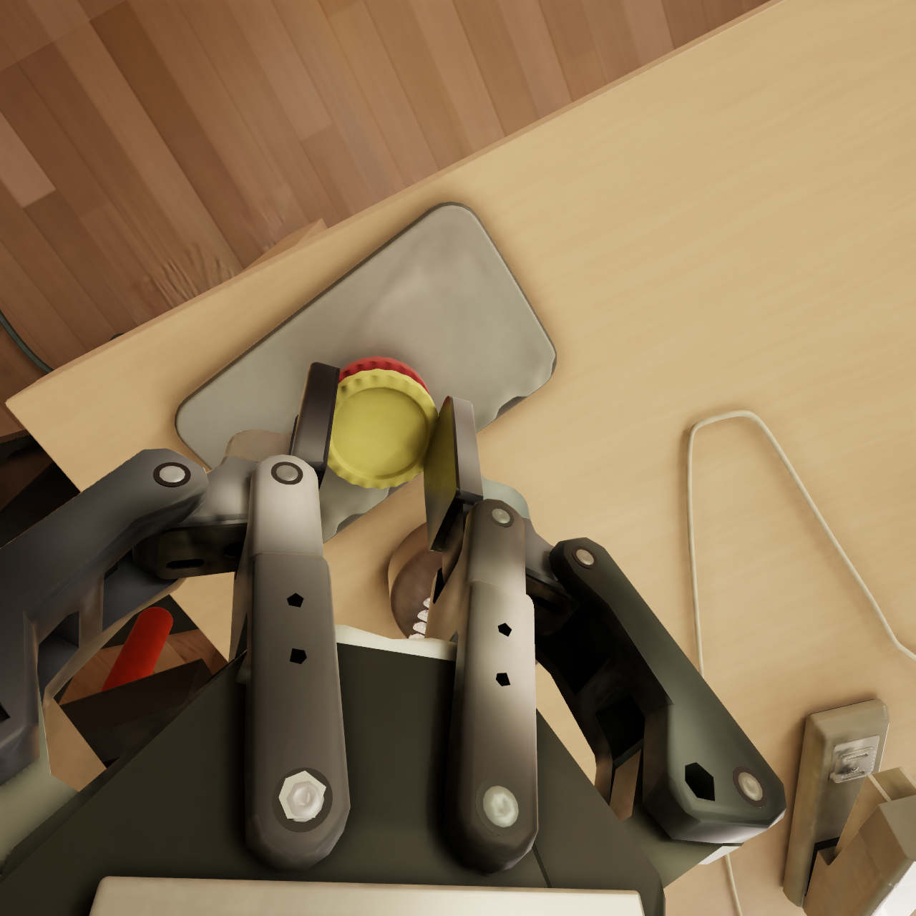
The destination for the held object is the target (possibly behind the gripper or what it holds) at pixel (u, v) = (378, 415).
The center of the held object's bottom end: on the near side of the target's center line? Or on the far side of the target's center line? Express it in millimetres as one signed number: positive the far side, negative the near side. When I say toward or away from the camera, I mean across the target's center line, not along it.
-2.4

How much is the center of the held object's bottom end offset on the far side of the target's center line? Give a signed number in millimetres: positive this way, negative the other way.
-2.4
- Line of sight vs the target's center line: 20 degrees
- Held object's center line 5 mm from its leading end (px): [379, 433]

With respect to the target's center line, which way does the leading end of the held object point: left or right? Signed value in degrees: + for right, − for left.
-1

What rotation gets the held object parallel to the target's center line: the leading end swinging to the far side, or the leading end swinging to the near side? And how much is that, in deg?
Far side, 2 degrees

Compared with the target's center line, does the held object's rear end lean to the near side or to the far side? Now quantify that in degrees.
Far side, 2 degrees
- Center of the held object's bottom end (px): [378, 426]
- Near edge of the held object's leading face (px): [372, 368]
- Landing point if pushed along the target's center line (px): [376, 407]
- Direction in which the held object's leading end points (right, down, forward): [-0.17, -0.42, 0.89]
